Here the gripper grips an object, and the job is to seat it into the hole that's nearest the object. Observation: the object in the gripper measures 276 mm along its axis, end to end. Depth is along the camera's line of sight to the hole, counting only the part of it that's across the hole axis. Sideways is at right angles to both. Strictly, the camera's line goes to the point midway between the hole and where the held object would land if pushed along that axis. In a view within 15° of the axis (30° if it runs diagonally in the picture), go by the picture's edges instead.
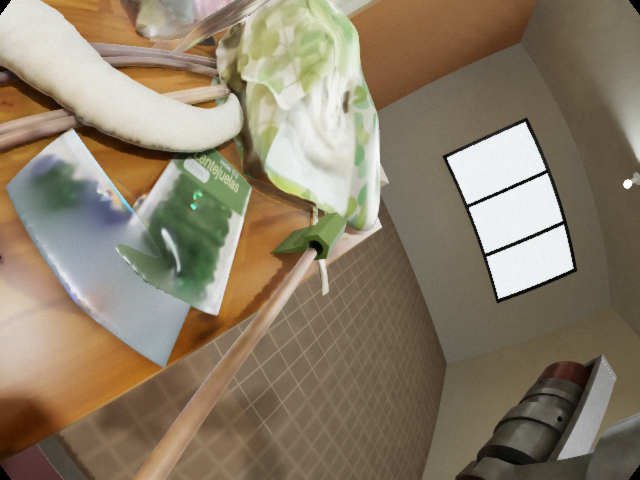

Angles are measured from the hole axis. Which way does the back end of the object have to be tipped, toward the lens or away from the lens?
Away from the lens
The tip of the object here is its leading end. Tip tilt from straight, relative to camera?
5° away from the camera.
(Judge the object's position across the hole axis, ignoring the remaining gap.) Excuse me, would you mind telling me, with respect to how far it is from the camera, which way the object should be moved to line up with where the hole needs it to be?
Nearer the camera
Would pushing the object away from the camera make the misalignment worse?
Yes
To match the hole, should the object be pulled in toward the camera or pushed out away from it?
Pulled in
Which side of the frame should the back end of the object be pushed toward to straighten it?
Left
